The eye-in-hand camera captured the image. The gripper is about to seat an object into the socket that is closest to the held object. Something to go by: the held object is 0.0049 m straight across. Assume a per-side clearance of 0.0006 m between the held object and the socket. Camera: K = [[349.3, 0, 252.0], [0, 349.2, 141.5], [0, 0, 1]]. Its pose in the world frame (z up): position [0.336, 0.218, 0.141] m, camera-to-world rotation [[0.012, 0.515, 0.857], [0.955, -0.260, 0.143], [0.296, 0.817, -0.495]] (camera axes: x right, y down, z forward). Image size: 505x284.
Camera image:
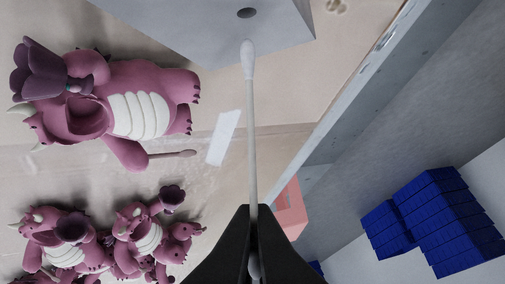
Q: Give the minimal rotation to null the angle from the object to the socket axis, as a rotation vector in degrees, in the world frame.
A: [-5, 0, 2]
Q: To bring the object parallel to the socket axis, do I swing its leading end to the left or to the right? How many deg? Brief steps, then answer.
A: Leading end at (247, 38)
50 mm back along its center line: (253, 197)
If it were straight, that would be at (269, 196)
The difference has a component of 16.3 px to the left
At about 3.4 px/mm, that's 16.3 / 3.4 = 4.8 mm
Its rear end leans asin(4.8 / 50) = 6° that way, so its leading end points to the right
Answer: Left, 6°
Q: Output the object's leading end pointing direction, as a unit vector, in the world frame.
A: [-0.36, 0.24, -0.90]
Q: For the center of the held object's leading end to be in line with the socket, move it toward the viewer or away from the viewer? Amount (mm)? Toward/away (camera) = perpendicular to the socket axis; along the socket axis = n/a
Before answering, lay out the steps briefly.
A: Leading end at (247, 38), socket at (246, 13)
Gap along the axis ≈ 6.0 mm
Pushed straight in, it lands at (244, 21)
Its miss has a component of 7.8 px away from the viewer
Scale that way ≈ 1.65 px/mm
Offset = 7.8 / 1.65 = 4.7 mm
Answer: Toward, 4.7 mm
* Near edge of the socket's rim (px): (246, 7)
